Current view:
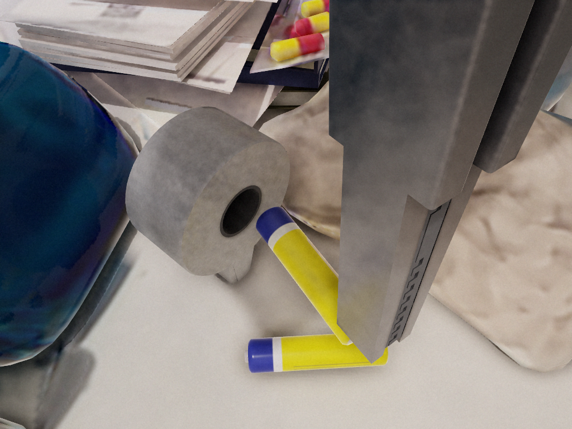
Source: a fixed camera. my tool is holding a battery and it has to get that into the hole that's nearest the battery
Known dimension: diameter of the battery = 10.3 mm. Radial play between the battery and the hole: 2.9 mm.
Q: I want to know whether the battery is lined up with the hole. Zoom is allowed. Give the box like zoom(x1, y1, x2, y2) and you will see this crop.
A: zoom(220, 90, 470, 340)
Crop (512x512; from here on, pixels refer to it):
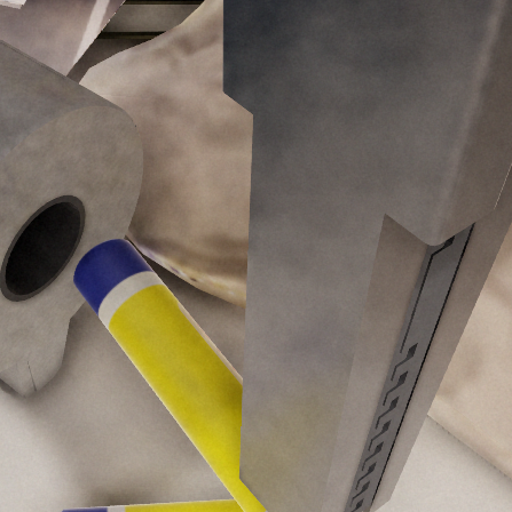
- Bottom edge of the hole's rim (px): (13, 294)
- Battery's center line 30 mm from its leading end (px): (218, 411)
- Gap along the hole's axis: 6.7 mm
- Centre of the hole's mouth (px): (44, 249)
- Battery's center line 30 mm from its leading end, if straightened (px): (264, 368)
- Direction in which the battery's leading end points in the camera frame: [-0.55, -0.68, 0.48]
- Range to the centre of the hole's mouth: 12.4 cm
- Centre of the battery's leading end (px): (95, 255)
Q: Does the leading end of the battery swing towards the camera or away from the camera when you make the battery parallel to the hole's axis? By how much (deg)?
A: Towards, 6 degrees
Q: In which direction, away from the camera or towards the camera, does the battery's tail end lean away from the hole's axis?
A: Towards
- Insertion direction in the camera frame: [-0.77, -0.50, 0.39]
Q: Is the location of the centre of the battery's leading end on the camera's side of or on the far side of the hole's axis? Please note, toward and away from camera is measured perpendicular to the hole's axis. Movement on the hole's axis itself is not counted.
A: Far side
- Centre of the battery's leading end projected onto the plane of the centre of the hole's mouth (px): (62, 233)
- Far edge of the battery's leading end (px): (108, 265)
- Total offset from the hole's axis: 4.0 mm
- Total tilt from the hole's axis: 17 degrees
